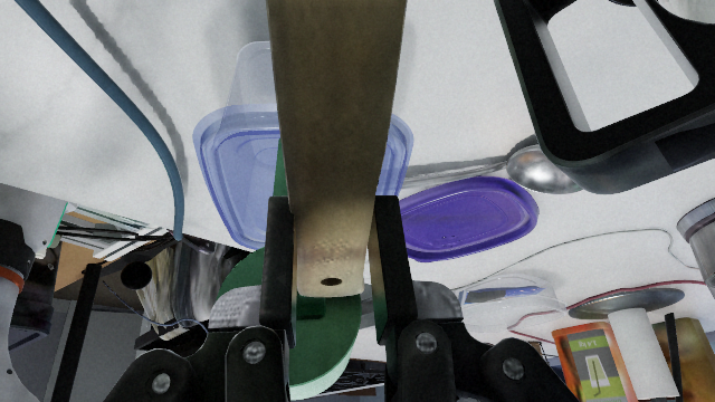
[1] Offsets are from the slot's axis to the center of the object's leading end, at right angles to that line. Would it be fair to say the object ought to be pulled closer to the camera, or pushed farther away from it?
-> pulled
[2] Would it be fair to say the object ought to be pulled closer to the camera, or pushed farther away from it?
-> pulled
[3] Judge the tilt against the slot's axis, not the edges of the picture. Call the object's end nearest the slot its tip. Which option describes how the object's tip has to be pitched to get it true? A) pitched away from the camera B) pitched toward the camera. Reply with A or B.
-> A
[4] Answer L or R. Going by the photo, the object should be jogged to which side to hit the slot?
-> L
